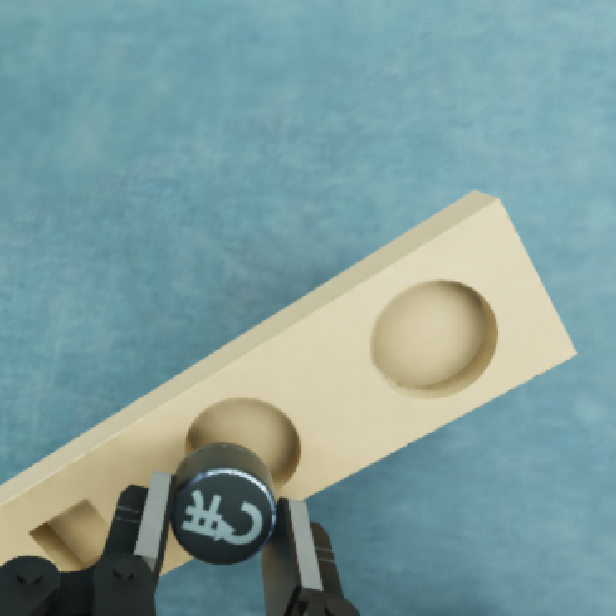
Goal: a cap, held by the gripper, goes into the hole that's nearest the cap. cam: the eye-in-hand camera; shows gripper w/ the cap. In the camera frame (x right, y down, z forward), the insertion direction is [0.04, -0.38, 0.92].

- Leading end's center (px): (221, 490)
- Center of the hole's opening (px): (242, 450)
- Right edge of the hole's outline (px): (300, 455)
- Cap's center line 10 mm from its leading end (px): (222, 504)
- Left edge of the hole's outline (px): (184, 445)
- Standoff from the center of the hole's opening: 14.2 mm
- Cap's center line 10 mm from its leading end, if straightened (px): (219, 509)
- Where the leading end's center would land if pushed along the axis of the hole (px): (224, 466)
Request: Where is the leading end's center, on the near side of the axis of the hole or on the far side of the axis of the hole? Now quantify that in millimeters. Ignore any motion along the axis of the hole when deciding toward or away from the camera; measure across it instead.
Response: 6.3 mm to the far side
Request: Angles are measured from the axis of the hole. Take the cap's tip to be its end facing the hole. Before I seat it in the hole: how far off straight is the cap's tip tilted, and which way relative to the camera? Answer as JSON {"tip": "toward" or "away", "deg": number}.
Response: {"tip": "away", "deg": 9}
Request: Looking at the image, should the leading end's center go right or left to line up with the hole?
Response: Right
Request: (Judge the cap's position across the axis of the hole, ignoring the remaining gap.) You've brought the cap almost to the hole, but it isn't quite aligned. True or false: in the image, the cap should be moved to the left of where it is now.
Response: False
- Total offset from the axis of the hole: 8.2 mm
